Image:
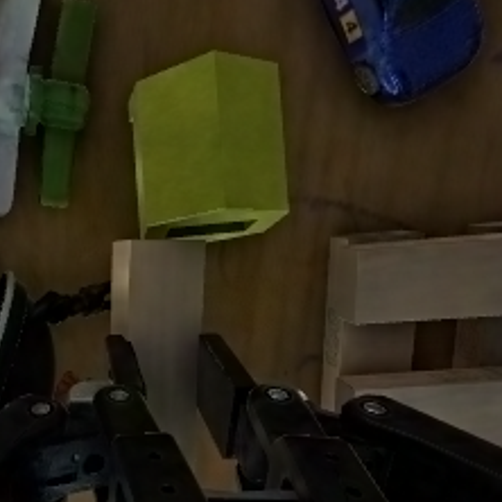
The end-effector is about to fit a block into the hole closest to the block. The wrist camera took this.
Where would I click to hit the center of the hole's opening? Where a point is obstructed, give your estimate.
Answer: [208, 229]

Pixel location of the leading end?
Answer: [157, 240]

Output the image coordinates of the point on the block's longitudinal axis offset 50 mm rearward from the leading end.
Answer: [152, 399]

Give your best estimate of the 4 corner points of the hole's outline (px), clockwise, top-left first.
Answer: [170, 227], [258, 219], [244, 231], [164, 238]

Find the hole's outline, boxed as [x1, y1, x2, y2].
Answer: [164, 219, 258, 238]

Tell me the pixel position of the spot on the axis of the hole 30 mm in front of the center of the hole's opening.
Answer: [215, 326]

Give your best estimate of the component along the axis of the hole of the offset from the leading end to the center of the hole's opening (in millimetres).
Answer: 3 mm

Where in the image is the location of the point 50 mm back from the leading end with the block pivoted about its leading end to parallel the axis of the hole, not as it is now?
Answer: [169, 404]

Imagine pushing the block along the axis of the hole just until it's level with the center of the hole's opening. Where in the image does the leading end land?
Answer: [157, 231]

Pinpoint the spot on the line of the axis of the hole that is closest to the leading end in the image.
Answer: [209, 238]

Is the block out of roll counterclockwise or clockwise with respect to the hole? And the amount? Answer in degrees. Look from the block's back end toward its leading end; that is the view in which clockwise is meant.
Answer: Clockwise, 20 degrees

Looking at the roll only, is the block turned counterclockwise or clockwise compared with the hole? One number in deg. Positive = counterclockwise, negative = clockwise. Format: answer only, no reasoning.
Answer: -20

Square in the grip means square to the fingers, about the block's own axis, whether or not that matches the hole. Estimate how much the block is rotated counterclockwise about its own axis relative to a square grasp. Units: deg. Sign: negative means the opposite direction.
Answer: -15

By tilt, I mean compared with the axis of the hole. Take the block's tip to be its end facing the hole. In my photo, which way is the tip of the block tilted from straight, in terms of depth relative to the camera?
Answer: Toward the camera

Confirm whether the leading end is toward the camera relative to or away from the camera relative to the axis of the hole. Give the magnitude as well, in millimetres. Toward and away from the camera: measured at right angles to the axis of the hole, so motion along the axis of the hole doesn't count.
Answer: Can't tell exactly from this view: probably between 18 mm toward and 4 mm toward. A closer look or another angle would help.

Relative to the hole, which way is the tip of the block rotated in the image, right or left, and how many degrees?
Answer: Right, 6 degrees

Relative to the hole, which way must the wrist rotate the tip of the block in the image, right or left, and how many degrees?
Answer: Left, 6 degrees
